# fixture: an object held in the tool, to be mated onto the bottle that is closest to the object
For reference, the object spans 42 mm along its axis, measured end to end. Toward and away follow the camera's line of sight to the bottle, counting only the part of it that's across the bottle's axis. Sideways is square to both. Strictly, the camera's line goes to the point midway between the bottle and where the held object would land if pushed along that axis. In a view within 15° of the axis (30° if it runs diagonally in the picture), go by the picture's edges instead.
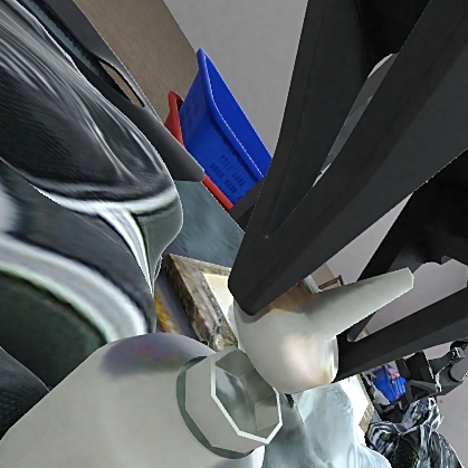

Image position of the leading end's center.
(275, 337)
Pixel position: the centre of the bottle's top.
(250, 393)
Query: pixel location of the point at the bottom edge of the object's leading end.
(298, 390)
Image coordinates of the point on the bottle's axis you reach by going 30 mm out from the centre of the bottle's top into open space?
(339, 349)
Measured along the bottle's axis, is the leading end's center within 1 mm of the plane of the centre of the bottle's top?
No
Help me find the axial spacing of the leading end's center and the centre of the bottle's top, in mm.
10 mm
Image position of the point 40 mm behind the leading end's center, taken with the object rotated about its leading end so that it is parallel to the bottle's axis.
(401, 261)
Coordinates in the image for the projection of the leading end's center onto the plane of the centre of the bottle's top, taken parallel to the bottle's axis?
(251, 351)
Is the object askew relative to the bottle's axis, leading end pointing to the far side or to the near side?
Far side
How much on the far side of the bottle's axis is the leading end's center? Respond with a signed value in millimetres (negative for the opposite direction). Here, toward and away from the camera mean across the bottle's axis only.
13
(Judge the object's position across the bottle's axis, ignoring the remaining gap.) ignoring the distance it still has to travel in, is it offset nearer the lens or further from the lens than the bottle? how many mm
further from the lens, 13 mm
